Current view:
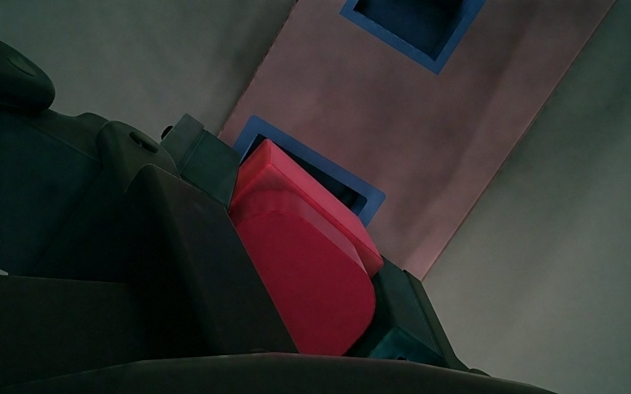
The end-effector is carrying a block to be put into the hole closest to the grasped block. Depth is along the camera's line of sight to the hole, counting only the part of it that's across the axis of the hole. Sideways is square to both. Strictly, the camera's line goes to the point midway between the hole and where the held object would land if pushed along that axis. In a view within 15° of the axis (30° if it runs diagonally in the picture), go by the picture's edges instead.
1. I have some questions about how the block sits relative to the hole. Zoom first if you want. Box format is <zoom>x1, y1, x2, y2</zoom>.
<zoom>20, 14, 400, 394</zoom>
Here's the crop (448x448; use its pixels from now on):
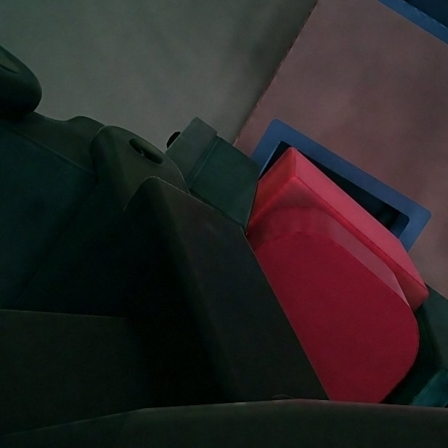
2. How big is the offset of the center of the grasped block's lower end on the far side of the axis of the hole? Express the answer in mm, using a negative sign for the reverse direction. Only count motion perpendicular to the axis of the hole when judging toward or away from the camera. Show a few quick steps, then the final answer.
Leading end at (296, 250), hole at (306, 243)
Gap along the axis ≈ 5.0 mm
Pushed straight in, it lands at (299, 243)
Its miss has a component of 3.3 px farther from the camera
Scale that way ≈ 4.46 px/mm
Offset = 3.3 / 4.46 = 0.7 mm
Answer: 0.7
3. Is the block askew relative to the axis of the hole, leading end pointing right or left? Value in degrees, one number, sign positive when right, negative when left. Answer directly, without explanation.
-6
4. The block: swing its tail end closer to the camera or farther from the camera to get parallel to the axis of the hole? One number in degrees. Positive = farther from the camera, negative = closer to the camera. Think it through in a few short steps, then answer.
Leading end at (296, 250)
50 mm back along its center line: (302, 327)
If it were straight, that would be at (260, 345)
The difference has a component of 30.6 px closer to the camera
At about 5.99 px/mm, that's 30.6 / 5.99 = 5.1 mm
Its tail end leans asin(5.1 / 50) = 6° that way, so its leading end points farther from the camera
Answer: 6
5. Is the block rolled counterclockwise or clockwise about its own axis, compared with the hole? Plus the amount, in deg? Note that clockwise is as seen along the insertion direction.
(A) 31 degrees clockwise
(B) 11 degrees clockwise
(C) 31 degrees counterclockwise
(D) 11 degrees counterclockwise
B
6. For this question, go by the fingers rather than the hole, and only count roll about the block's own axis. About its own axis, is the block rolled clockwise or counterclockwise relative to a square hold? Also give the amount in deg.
5 degrees clockwise
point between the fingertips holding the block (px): (307, 256)
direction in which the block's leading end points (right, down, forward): [-0.07, -0.20, 0.98]
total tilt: 8 degrees
